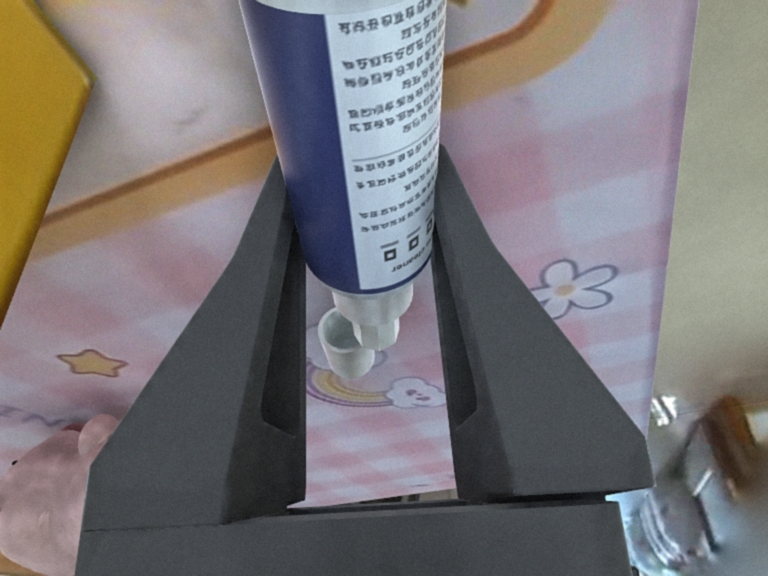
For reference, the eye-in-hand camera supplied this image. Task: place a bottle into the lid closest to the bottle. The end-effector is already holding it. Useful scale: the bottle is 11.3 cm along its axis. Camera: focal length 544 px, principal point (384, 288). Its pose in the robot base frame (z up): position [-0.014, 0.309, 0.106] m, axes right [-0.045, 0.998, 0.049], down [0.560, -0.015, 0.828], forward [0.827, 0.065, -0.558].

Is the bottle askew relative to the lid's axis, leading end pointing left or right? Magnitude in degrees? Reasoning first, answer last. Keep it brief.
Leading end at (376, 331)
50 mm back along its center line: (366, 221)
If it were straight, that would be at (365, 225)
The difference has a component of 1.7 px right
At about 4.31 px/mm, that's 1.7 / 4.31 = 0.4 mm
Its rear end leans asin(0.4 / 50) = 0° that way
Answer: 0°
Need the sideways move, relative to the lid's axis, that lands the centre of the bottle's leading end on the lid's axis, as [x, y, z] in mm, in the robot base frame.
[0.9, -10.6, -8.0]
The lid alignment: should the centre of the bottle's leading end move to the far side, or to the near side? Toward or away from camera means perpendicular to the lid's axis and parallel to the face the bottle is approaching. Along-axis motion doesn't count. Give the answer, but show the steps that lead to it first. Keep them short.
Leading end at (376, 331), lid at (345, 328)
Gap along the axis ≈ 10.7 mm
Pushed straight in, it lands at (378, 347)
Its miss has a component of 24.5 px to the near side
Scale that way ≈ 2.68 px/mm
Offset = 24.5 / 2.68 = 9.1 mm
Answer: far side
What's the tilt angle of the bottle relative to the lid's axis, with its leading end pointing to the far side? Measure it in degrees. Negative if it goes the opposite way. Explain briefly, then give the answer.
If it were straight, the bottle would be seen about 29° from end-on
It's seen about 31° from end-on
Its rear end leans 31 - 29 = 2° to the far side, so its leading end points to the near side
Answer: -2
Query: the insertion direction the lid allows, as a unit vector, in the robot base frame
[1.00, 0.09, 0.00]
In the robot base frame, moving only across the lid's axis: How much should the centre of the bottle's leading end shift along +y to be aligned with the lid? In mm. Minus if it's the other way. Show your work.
Move right ≈ -9.7 mm, along [-0.09, 0.99, -0.11]
Move to the far side ≈ 9.2 mm, along [0.01, -0.11, -0.99]
y: -9.7 × 0.99 + 9.2 × -0.11 = -10.6 mm
Answer: -10.6
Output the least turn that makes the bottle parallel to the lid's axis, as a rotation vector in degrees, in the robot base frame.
[0, 2, 0]
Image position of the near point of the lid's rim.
(348, 348)
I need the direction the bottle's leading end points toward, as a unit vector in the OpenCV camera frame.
[0.04, 0.58, 0.82]
